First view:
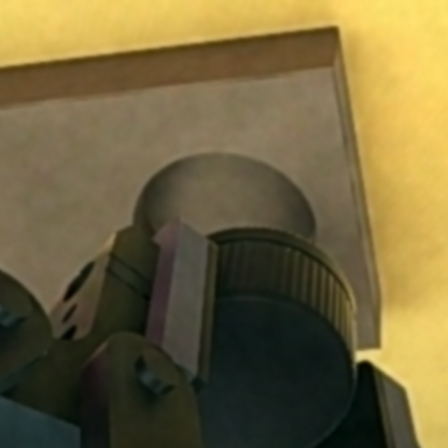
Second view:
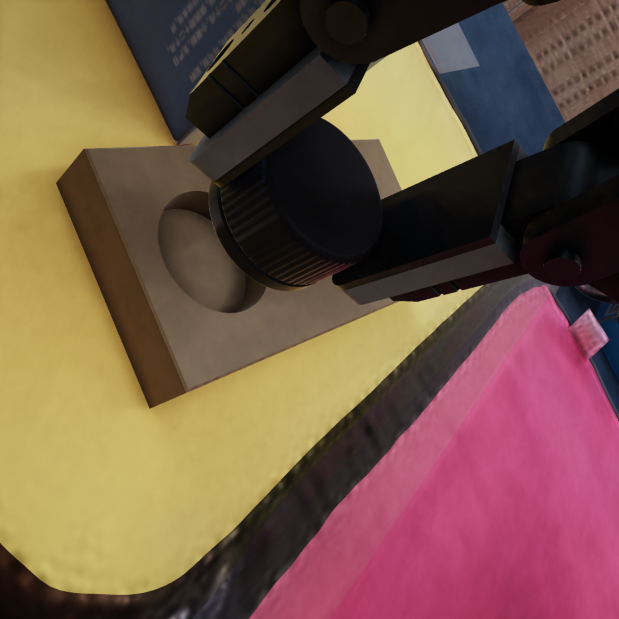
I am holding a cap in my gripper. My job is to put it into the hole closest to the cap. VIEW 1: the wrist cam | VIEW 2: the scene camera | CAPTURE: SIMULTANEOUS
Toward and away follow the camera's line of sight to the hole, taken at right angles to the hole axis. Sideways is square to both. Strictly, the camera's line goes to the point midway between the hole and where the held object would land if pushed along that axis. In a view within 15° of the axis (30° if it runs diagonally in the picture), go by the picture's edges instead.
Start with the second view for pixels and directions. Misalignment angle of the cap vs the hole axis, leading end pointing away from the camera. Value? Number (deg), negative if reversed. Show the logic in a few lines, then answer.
If it were straight, the cap would be seen about 49° from end-on
It's seen about 46° from end-on
Its back end leans 49 - 46 = 3° towards the camera, so its leading end points away from the camera
Answer: 3
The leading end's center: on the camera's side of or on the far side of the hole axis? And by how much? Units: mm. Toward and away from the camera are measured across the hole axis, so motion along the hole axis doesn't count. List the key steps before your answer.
The second view: leading end at (272, 220), hole at (217, 250)
The first view: leading end at (254, 311), hole at (224, 232)
Let g be the gap along the axis, d the offset away from the second view's camera, and s the offset downward in the second view
s ≈ 1.4 mm
In the second view it looks 12.5 mm out along the axis: 0.69 g + 0.73 d = 12.5
In the first view it looks 7.0 mm across the axis (right is positive): -0.79 d - 0.61 s = 7.0
Solving: g = 28.6 mm, d = -9.9 mm
Answer: 9.9 mm to the camera's side
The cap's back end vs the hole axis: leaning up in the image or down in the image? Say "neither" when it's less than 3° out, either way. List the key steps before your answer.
Leading end at (272, 220)
10 mm back along its center line: (304, 200)
If it were straight, that would be at (304, 198)
The difference has a component of 1.3 px down in the image
At about 5.33 px/mm, that's 1.3 / 5.33 = 0.2 mm
Its back end leans asin(0.2 / 10) = 1° that way, so its leading end points up in the image
Answer: neither
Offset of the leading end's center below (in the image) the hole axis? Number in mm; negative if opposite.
1.4
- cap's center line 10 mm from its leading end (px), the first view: (250, 351)
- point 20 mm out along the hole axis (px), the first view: (208, 302)
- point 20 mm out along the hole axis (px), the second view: (267, 215)
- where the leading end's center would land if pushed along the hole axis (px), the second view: (195, 273)
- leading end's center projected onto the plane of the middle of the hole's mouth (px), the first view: (271, 207)
